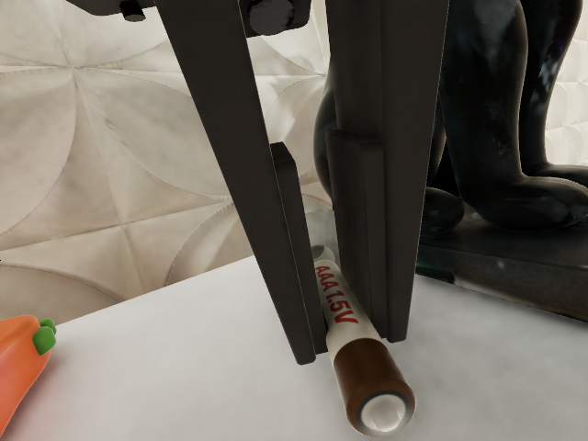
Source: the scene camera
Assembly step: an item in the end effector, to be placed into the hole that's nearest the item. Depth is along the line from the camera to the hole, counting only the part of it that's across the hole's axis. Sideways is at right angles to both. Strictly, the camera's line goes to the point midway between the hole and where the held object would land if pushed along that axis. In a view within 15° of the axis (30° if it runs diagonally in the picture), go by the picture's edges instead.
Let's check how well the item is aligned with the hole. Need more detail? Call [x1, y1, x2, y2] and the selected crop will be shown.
[220, 210, 380, 370]
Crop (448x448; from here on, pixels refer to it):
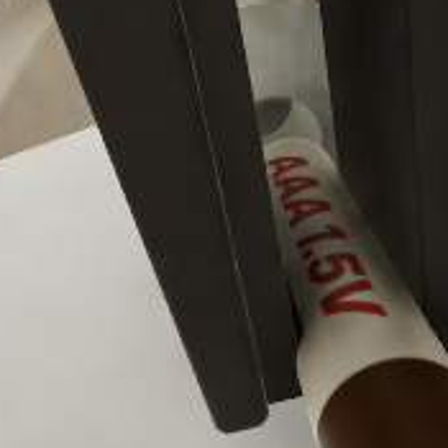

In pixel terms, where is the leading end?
[289, 178]

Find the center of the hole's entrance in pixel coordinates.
[276, 141]

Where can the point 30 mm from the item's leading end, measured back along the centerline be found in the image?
[374, 375]

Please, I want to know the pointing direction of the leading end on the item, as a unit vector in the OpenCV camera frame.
[-0.08, -0.24, 0.97]

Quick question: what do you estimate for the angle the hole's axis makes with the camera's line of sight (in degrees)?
21°

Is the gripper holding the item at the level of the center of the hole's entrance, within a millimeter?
no

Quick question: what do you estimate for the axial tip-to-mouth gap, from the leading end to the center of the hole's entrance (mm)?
8 mm

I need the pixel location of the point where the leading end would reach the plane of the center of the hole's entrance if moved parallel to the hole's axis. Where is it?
[276, 154]

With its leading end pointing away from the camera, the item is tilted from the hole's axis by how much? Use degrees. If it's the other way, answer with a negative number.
-4

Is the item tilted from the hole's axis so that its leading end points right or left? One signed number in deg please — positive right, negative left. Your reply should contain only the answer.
+2

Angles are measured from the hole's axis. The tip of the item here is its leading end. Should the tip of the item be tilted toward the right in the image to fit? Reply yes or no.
no

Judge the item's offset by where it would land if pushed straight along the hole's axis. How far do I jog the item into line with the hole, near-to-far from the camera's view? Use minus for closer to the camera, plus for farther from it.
-2 mm

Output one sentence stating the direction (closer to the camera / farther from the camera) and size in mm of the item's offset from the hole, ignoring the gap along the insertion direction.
The item is 2 mm farther from the camera.
